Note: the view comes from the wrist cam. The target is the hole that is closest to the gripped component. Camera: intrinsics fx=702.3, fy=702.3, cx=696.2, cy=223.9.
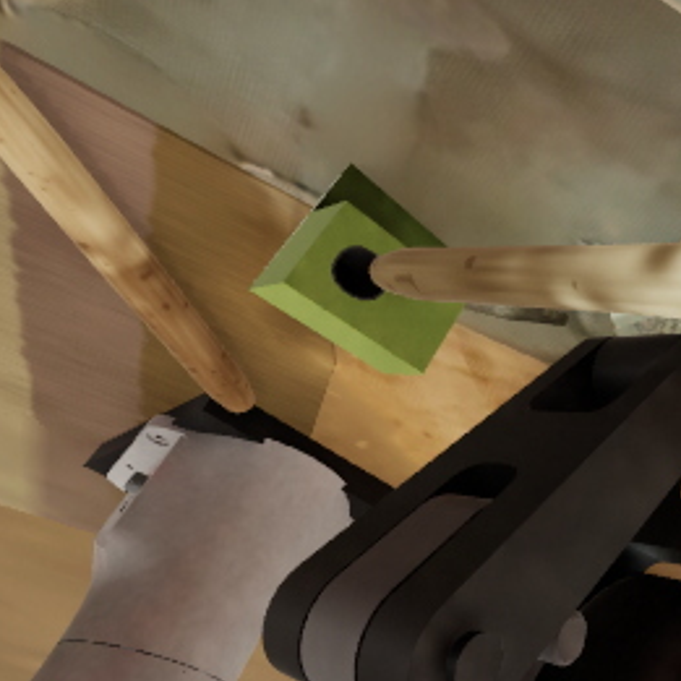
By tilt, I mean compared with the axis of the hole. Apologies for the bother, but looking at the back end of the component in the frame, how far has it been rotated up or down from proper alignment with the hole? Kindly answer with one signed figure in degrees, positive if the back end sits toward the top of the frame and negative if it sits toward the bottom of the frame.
-5°
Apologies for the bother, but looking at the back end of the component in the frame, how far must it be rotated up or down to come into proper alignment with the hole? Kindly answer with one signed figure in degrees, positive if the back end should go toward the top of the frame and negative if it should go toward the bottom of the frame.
+5°
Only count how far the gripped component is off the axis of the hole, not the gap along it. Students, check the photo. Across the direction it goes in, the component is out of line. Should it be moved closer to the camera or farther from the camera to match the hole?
Farther
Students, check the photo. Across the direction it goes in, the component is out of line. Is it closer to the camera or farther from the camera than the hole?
Closer
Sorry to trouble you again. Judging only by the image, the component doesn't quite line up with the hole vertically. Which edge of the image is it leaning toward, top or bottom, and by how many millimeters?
Bottom, 1.8 mm
